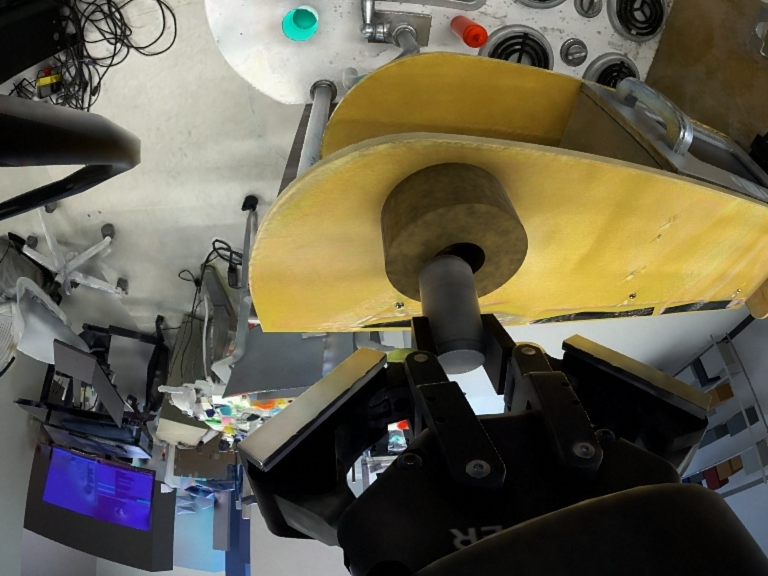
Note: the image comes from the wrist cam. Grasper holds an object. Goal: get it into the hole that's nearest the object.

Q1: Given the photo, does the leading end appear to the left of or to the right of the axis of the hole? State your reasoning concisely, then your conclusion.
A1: Leading end at (444, 270), hole at (458, 262)
Gap along the axis ≈ 2.2 mm
Pushed straight in, it lands at (443, 267)
Its miss has a component of 15.7 px to the left
Scale that way ≈ 1.9 px/mm
Offset = 15.7 / 1.9 = 8.3 mm
So: left

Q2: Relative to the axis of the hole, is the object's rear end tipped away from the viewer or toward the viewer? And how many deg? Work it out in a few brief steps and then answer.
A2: If it were straight, the object would be seen about 51° from end-on
It's seen about 49° from end-on
Its rear end leans 51 - 49 = 2° toward the viewer, so its leading end points away from the viewer
So: 2° toward

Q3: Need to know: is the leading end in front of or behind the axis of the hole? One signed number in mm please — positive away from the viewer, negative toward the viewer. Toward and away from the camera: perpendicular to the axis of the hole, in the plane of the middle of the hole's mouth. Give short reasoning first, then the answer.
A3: Leading end at (444, 270), hole at (458, 262)
Gap along the axis ≈ 2.2 mm
Pushed straight in, it lands at (443, 267)
Its miss has a component of 1.5 px away from the viewer
Scale that way ≈ 1.23 px/mm
Offset = 1.5 / 1.23 = 1.2 mm
So: 1.2

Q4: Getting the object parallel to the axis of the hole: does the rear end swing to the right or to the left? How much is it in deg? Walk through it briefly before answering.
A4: Leading end at (444, 270)
50 mm back along its center line: (457, 355)
If it were straight, that would be at (463, 355)
The difference has a component of 5.6 px to the left
At about 2.26 px/mm, that's 5.6 / 2.26 = 2.5 mm
Its rear end leans asin(2.5 / 50) = 3° that way, so its leading end points to the right
So: 3° right
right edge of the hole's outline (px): (485, 255)
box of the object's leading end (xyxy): [420, 253, 467, 285]
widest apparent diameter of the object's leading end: 47 px
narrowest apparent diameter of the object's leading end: 31 px
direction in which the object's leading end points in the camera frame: [-0.02, -0.77, 0.64]
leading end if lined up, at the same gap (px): (459, 265)
